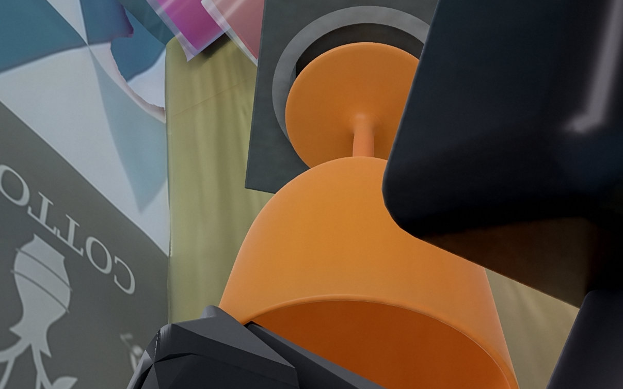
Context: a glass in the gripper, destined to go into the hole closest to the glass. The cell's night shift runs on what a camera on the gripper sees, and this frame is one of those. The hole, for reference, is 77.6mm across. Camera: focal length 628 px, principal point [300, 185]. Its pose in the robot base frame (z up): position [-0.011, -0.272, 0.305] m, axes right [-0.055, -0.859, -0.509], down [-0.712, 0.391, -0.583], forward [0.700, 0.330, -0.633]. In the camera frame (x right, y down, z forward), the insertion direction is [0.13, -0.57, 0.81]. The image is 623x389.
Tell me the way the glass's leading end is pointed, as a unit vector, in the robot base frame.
[0.96, -0.03, -0.27]

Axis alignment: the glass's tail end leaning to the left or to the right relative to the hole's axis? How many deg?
Right, 1.2°

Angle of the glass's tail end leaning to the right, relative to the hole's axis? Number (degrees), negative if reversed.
1.2

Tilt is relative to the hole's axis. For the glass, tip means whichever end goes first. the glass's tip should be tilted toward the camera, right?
yes

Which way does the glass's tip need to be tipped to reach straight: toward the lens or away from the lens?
Toward the lens, by 2.5°.

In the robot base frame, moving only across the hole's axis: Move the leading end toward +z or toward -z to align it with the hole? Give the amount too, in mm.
+z, 2.6 mm

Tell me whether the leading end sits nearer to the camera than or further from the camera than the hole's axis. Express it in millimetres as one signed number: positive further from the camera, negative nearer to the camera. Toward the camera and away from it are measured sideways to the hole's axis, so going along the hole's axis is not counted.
3.1

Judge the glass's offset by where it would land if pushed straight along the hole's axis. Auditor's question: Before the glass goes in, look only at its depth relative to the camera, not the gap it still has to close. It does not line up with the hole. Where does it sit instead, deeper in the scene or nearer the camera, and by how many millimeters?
Deeper in the scene, 3.1 mm
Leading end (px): [364, 118]
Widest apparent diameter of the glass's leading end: 160 px
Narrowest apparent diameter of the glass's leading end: 143 px
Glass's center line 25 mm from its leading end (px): [363, 144]
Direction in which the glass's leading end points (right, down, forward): [0.10, -0.54, 0.84]
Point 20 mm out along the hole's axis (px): [364, 119]
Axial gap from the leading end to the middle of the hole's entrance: 13.3 mm
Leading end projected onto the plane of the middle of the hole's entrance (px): [365, 105]
